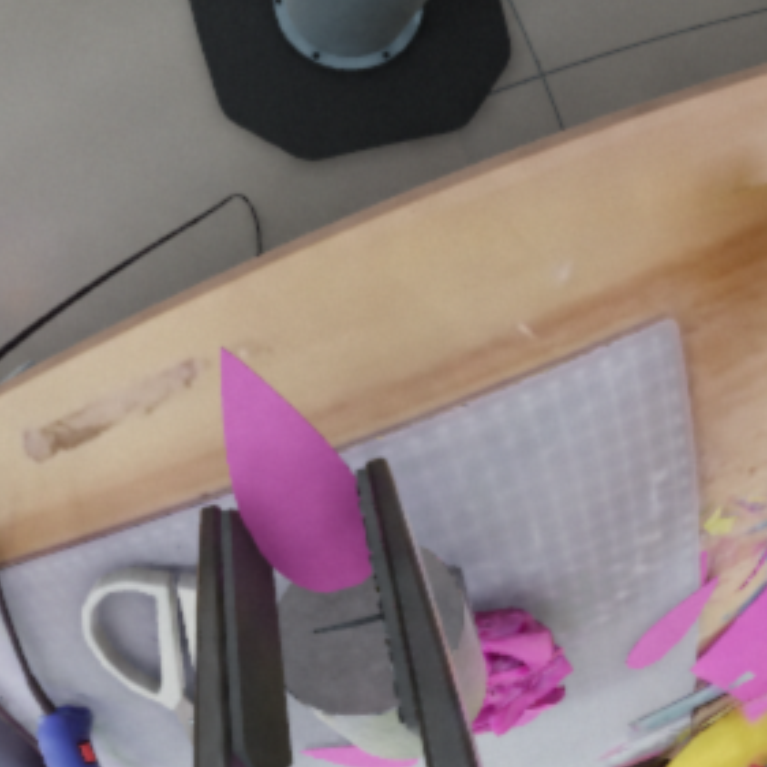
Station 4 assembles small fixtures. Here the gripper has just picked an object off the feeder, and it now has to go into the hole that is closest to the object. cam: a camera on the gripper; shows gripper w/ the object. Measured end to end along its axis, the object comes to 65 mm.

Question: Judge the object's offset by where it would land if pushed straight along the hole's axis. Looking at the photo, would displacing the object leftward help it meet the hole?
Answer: Yes
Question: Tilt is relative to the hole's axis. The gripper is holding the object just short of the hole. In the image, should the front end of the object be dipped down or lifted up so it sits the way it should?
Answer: up
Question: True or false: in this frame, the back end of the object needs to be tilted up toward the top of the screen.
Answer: False
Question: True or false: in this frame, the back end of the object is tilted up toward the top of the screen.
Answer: True
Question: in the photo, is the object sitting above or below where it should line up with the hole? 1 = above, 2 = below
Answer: 2
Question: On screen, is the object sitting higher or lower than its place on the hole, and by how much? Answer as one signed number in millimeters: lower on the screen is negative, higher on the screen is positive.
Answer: -1.8 mm
